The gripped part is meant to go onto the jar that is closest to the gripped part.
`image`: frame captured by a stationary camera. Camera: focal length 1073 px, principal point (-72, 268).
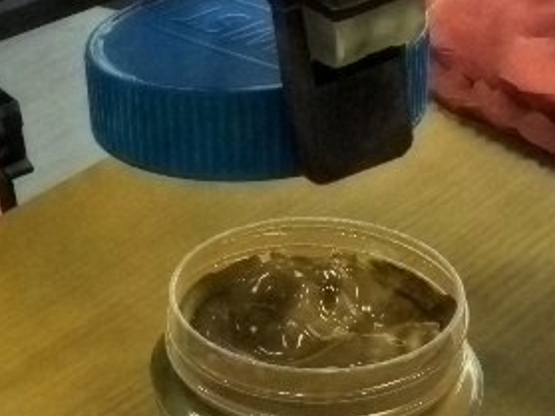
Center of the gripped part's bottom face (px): (251, 107)
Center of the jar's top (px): (310, 286)
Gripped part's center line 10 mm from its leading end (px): (250, 66)
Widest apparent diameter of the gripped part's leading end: 337 px
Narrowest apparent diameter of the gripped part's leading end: 134 px
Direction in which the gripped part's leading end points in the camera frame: [0.18, 0.84, 0.51]
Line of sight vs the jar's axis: 56°
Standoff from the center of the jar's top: 37.6 mm
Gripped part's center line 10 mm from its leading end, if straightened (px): (250, 66)
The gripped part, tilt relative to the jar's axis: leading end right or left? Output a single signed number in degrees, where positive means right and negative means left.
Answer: 1
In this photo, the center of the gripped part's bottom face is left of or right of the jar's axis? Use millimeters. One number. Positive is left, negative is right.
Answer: 13.1
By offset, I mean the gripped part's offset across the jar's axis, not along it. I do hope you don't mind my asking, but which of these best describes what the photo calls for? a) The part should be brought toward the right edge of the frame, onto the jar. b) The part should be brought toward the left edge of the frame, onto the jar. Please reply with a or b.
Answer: a
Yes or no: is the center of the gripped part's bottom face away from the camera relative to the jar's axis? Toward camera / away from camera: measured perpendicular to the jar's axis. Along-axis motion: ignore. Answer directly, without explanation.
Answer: Yes
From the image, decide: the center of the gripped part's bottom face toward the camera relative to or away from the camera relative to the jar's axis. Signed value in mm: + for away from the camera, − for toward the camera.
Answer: 16.2
